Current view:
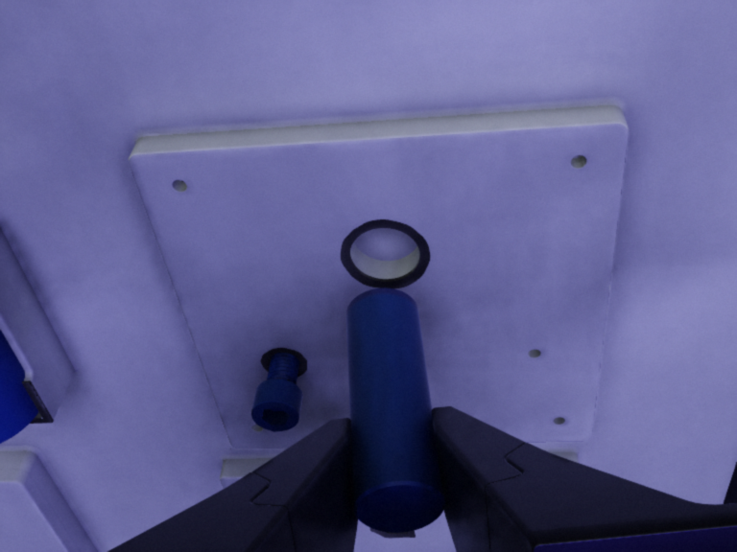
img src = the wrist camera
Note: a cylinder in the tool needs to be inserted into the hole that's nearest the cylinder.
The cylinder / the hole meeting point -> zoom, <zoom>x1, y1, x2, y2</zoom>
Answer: <zoom>40, 102, 490, 552</zoom>
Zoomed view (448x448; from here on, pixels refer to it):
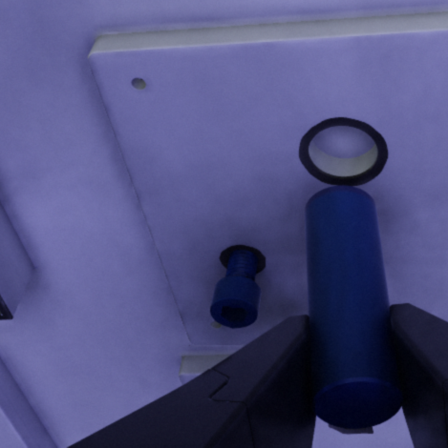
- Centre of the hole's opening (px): (342, 153)
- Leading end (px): (340, 210)
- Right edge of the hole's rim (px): (378, 155)
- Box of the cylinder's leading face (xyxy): [304, 183, 376, 235]
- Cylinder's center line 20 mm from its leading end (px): (346, 278)
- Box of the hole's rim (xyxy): [308, 125, 377, 178]
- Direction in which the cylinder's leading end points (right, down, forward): [-0.05, -0.66, 0.75]
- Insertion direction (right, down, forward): [0.05, -0.66, 0.75]
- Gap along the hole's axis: 22 mm
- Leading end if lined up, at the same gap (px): (339, 217)
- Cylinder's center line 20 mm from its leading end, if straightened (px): (336, 278)
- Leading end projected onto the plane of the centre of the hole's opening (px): (344, 146)
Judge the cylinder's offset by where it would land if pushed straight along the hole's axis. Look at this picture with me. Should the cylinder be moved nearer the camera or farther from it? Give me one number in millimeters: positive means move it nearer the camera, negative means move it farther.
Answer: -2 mm
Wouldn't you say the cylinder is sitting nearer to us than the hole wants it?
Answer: Yes
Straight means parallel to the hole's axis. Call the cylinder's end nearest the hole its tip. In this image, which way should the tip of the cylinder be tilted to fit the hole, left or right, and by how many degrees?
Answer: Right, 5.8 degrees
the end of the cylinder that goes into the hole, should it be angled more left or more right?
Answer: right
